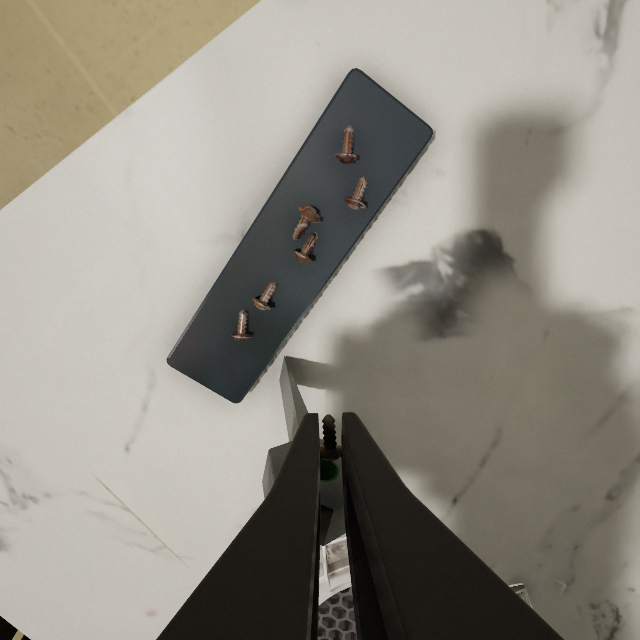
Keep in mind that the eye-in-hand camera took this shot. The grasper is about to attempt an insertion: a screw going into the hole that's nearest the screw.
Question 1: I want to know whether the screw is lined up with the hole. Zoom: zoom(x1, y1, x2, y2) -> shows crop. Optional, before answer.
zoom(230, 410, 410, 590)
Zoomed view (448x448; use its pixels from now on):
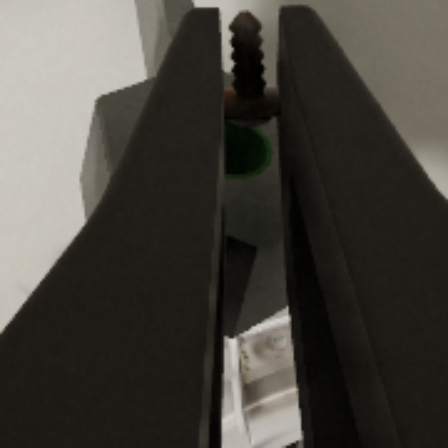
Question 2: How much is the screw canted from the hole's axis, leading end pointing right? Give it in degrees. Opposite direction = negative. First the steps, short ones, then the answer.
Leading end at (250,118)
10 mm back along its center line: (244,20)
If it were straight, that would be at (273,30)
The difference has a component of 30.4 px left
At about 10.74 px/mm, that's 30.4 / 10.74 = 2.8 mm
Its tail end leans asin(2.8 / 10) = 16° that way, so its leading end points right
So: 16
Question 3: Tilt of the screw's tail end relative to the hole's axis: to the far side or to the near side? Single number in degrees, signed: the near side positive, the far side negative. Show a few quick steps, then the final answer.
If it were straight, the screw would be seen about 55° from end-on
It's seen about 63° from end-on
Its tail end leans 63 - 55 = 8° to the far side, so its leading end points to the near side
So: -8
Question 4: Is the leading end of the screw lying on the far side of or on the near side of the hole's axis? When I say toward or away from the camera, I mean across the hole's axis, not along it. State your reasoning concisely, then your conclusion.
Leading end at (250,118), hole at (224,144)
Gap along the axis ≈ 10.5 mm
Pushed straight in, it lands at (227,206)
Its miss has a component of 58.5 px to the near side
Scale that way ≈ 6.34 px/mm
Offset = 58.5 / 6.34 = 9.2 mm
So: near side
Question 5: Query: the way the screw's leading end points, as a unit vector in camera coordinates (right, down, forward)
[0.06, 0.98, 0.19]
